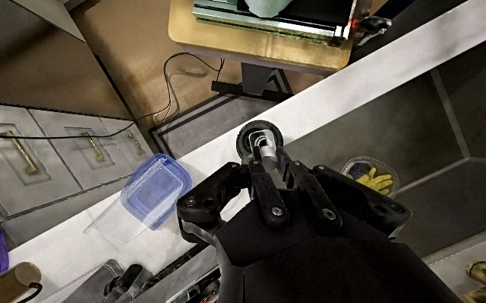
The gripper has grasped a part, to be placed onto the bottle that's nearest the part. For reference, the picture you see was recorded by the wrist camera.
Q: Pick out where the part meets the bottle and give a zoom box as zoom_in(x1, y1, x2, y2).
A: zoom_in(210, 100, 310, 200)
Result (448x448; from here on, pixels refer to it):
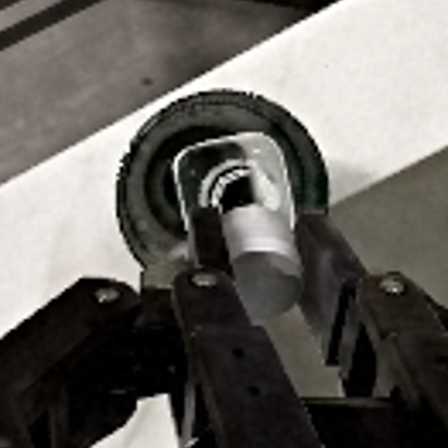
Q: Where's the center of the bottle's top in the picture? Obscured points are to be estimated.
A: (245, 201)
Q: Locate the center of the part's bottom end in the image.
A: (248, 240)
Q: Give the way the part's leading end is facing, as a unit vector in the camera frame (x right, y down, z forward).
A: [0.00, -0.60, 0.80]
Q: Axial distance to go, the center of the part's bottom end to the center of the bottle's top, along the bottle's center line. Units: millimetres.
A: Can't tell exactly when looking along the axis: about 13 to 33 mm. A side view would settle it.
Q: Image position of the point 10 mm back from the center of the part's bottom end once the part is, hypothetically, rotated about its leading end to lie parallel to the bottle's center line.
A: (254, 245)
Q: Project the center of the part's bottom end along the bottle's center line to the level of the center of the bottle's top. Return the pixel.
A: (241, 233)
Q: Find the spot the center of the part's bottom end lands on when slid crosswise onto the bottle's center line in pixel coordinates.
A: (253, 205)
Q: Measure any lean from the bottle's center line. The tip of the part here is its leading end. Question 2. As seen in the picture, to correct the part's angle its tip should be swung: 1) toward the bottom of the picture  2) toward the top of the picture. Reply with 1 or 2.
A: 1
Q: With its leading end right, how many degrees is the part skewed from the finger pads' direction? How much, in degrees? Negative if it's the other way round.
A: 0
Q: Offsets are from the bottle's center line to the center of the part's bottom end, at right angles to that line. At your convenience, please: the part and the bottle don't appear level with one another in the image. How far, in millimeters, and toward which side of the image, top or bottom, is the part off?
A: Toward the bottom, 9 mm
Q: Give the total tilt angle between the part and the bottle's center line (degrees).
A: 30
